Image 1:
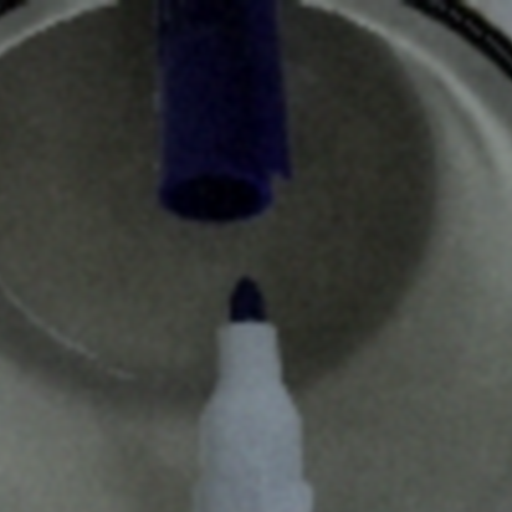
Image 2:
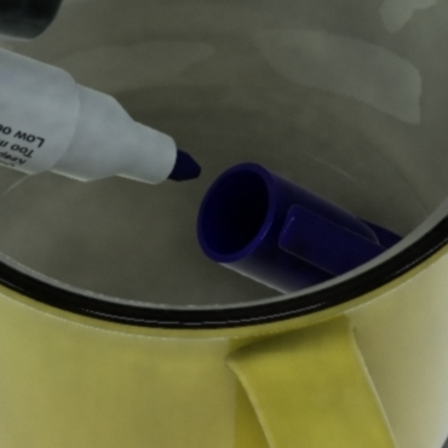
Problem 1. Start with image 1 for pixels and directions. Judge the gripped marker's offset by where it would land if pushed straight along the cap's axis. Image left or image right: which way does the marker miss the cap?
Image right

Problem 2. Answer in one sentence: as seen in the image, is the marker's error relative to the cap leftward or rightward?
Its error is rightward.

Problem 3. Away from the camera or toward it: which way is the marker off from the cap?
toward

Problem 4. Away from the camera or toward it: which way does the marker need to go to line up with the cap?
away

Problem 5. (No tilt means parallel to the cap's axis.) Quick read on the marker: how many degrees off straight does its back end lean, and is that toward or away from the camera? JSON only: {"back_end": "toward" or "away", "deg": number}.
{"back_end": "away", "deg": 7}
